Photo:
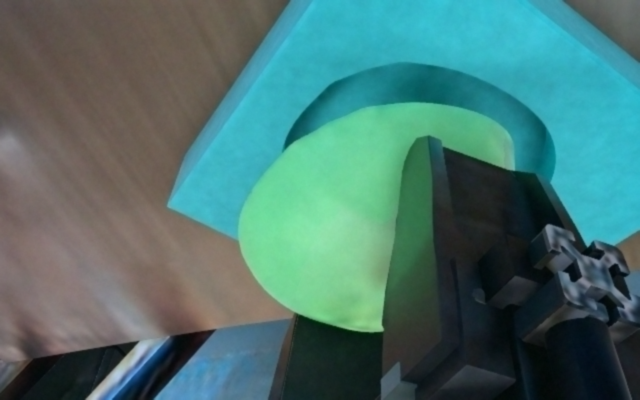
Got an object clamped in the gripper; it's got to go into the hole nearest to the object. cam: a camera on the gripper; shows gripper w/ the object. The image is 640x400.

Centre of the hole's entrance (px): (413, 177)
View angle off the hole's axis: 41°
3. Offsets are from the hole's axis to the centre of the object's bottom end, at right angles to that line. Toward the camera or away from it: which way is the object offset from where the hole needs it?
Toward
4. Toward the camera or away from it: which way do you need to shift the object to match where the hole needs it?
Away
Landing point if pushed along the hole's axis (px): (375, 158)
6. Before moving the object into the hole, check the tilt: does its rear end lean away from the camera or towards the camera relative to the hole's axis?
Away
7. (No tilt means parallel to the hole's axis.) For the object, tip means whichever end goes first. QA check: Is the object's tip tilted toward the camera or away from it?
The tip is tilted 12° toward the camera.
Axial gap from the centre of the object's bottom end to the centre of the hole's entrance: 14.3 mm
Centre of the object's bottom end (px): (375, 198)
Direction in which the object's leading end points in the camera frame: [-0.29, -0.76, 0.58]
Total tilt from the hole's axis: 23°
